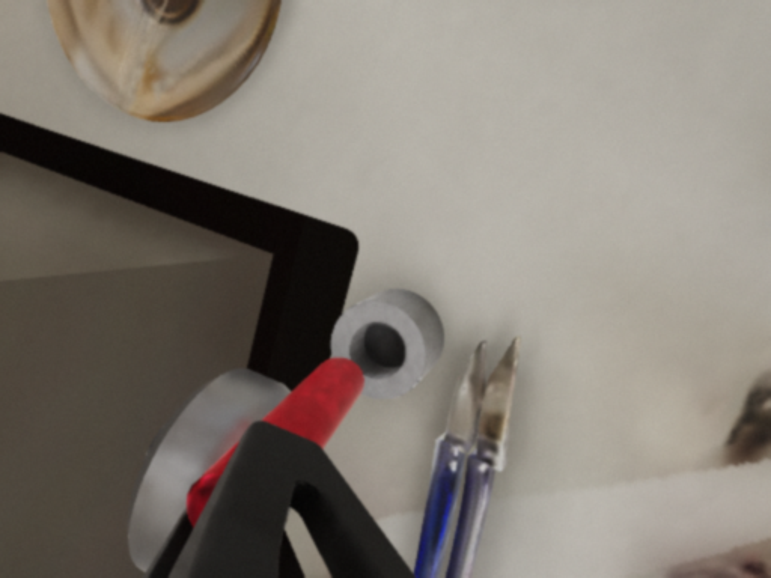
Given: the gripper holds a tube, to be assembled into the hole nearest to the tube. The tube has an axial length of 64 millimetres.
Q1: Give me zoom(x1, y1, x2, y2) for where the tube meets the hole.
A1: zoom(230, 260, 470, 500)
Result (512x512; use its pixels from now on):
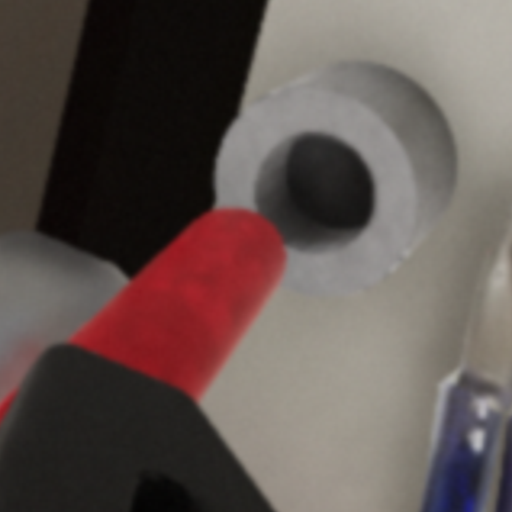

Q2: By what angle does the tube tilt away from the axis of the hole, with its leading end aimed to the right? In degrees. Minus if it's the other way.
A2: -5

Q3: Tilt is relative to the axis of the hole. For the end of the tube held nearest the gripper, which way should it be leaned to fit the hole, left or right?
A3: left

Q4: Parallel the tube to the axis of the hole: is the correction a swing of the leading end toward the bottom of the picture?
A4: yes

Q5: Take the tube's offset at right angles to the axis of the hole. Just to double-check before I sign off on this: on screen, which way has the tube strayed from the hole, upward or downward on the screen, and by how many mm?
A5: Upward, 1 mm

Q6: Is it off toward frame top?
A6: Yes

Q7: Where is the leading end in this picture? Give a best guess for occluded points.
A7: (233, 257)

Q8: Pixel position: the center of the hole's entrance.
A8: (313, 193)

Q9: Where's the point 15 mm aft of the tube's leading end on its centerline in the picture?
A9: (189, 309)

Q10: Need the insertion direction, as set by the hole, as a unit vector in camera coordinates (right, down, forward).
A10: [0.34, -0.17, 0.93]

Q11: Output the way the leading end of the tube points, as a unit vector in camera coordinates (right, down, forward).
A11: [0.25, -0.24, 0.94]

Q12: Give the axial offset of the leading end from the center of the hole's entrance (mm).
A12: 32

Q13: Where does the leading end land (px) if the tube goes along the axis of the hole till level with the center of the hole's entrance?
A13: (325, 189)
